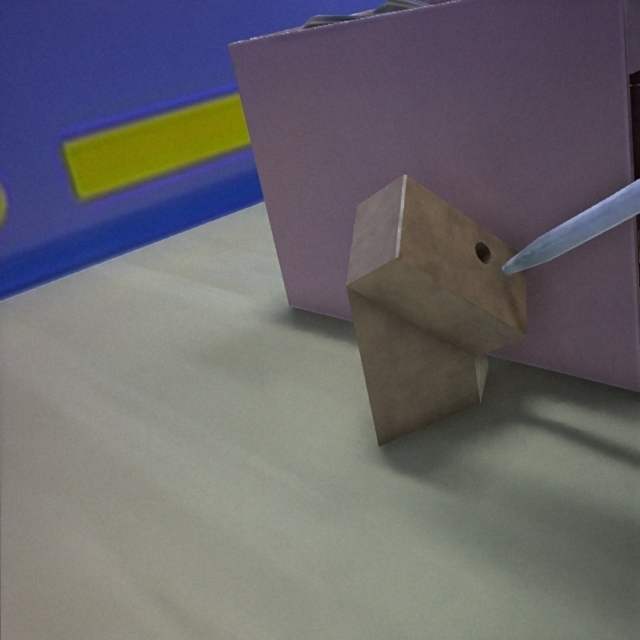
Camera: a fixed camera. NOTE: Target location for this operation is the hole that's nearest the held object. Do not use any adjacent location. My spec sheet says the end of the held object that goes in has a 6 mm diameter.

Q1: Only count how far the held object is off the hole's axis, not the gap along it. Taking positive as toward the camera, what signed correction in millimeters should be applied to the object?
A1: +2 mm
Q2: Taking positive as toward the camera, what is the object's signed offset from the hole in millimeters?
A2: -2 mm
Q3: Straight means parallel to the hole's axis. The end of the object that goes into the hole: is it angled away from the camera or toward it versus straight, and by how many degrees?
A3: Away from the camera, 12°
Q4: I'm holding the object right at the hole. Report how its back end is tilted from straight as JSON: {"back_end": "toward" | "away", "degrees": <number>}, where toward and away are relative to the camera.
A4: {"back_end": "toward", "degrees": 12}
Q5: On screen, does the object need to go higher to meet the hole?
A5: Yes
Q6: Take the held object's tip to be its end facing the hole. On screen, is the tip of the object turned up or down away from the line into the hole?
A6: down
